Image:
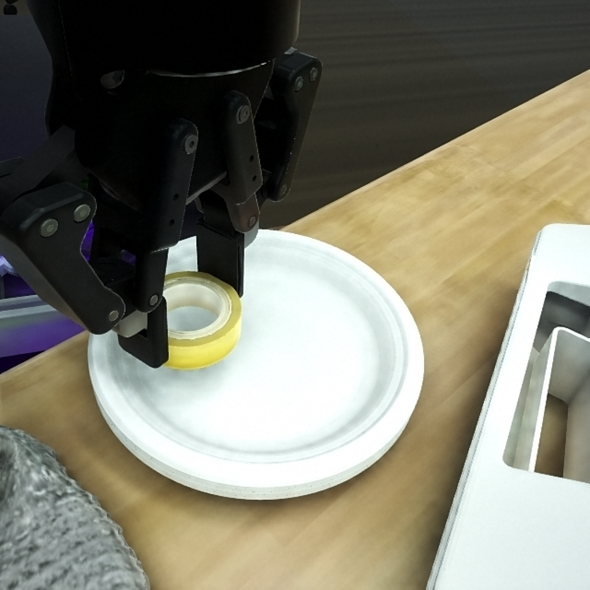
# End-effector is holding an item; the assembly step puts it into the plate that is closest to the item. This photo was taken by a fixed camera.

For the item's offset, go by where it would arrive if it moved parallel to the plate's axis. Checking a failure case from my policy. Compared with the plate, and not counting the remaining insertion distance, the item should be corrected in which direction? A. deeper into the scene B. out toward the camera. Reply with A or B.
A

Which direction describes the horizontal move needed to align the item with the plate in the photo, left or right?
Right

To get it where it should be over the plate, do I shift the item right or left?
right

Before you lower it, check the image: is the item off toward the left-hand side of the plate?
Yes
